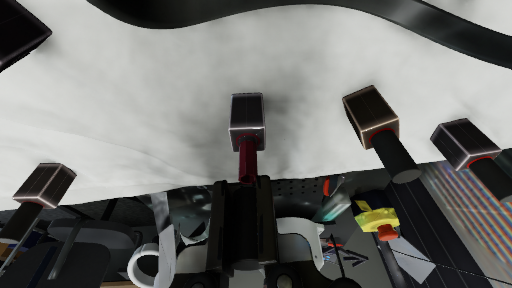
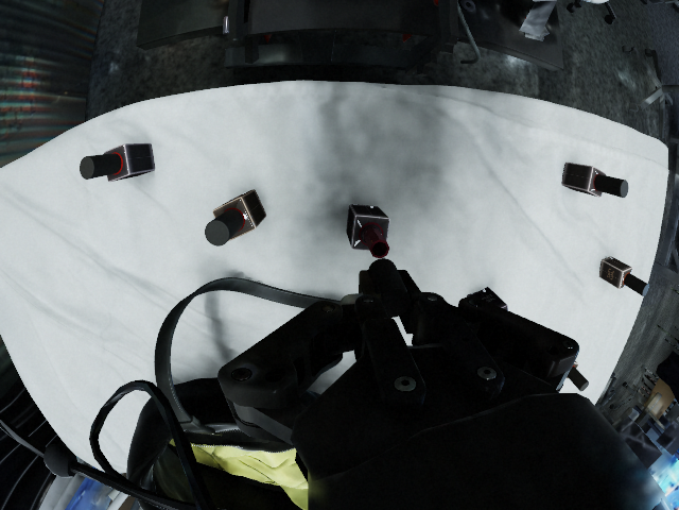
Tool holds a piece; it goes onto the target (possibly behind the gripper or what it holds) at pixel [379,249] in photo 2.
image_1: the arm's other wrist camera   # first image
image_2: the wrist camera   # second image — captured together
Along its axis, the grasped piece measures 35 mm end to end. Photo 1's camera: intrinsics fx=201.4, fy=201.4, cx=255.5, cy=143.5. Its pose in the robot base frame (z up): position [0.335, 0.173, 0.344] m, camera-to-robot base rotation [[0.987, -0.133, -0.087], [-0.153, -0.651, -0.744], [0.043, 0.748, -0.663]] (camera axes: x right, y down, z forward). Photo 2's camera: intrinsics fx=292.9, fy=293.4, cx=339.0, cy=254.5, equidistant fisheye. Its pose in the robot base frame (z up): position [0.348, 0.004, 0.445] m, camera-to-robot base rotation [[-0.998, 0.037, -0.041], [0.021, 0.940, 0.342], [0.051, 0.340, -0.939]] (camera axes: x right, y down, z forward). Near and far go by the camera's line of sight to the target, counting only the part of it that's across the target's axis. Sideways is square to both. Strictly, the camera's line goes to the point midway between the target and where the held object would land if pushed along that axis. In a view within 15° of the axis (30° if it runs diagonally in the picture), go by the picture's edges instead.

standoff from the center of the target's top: 1.5 cm
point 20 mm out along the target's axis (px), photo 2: [386, 260]
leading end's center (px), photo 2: [382, 271]
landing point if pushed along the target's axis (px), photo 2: [377, 261]
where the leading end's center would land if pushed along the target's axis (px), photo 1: [247, 171]
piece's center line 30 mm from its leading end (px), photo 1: [248, 253]
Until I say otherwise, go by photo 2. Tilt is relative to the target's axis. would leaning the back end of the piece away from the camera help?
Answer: no
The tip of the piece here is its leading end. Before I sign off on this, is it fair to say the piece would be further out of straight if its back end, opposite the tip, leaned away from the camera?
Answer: Yes
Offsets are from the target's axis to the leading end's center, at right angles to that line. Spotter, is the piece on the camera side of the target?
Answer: No
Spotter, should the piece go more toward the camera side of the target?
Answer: Yes
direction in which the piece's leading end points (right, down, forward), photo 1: [-0.04, -0.70, 0.71]
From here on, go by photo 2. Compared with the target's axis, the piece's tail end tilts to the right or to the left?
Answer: left
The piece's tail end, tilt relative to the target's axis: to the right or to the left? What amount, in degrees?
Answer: left, 2°
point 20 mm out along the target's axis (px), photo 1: [248, 209]
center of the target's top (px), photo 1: [247, 179]
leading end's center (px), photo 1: [247, 194]
